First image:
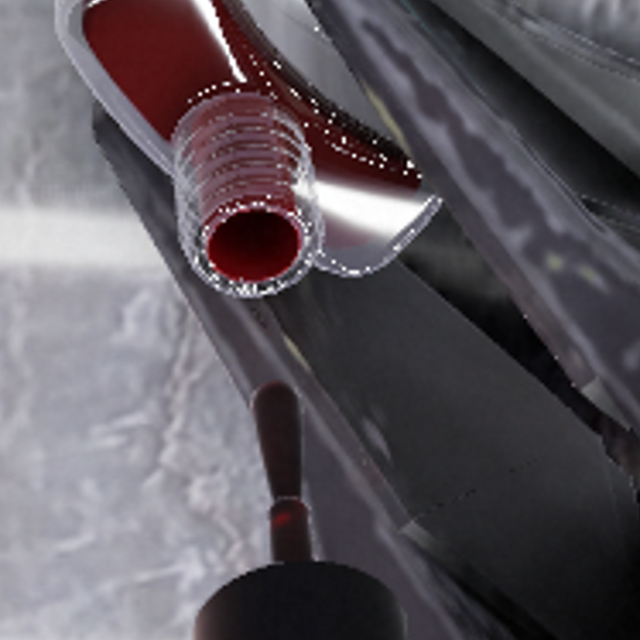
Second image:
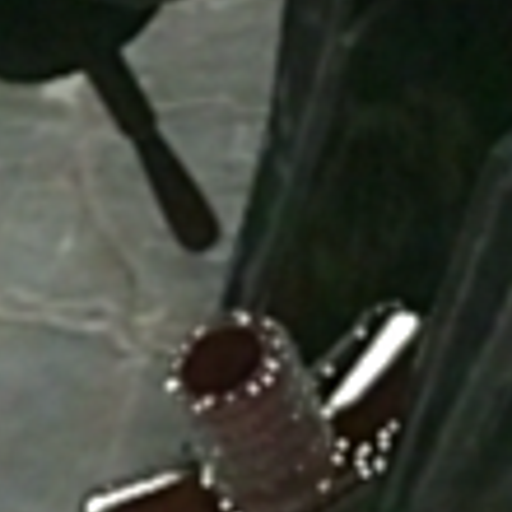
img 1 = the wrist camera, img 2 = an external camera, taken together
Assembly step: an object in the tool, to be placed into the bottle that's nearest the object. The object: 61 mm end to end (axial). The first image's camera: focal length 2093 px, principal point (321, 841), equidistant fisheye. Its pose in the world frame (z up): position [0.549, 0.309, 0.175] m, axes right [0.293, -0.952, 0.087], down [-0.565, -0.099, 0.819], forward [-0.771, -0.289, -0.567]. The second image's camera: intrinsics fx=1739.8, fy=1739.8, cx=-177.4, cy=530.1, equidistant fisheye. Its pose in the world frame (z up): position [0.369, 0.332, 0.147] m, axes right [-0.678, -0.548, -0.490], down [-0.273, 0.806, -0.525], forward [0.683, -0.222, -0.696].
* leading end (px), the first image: (275, 393)
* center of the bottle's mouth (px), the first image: (253, 246)
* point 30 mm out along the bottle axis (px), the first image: (281, 507)
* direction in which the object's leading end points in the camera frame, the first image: [-0.08, -0.81, 0.58]
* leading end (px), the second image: (202, 240)
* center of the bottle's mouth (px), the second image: (221, 359)
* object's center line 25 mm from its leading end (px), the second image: (67, 7)
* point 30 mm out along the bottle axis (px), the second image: (80, 109)
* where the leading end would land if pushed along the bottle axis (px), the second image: (260, 352)
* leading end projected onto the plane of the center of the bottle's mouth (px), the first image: (262, 277)

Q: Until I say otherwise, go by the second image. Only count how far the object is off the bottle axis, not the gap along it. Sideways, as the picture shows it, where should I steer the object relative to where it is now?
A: Further left

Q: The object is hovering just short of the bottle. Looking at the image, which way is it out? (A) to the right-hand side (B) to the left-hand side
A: A

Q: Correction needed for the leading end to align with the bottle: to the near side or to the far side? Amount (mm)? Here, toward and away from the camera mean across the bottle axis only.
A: far side, 1.3 mm

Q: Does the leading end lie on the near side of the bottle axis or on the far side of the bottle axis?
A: near side

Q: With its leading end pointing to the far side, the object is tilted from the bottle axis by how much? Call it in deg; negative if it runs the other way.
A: 0

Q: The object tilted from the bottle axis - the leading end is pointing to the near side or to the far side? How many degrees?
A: 0°

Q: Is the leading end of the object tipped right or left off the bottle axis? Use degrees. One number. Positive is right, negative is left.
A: +1
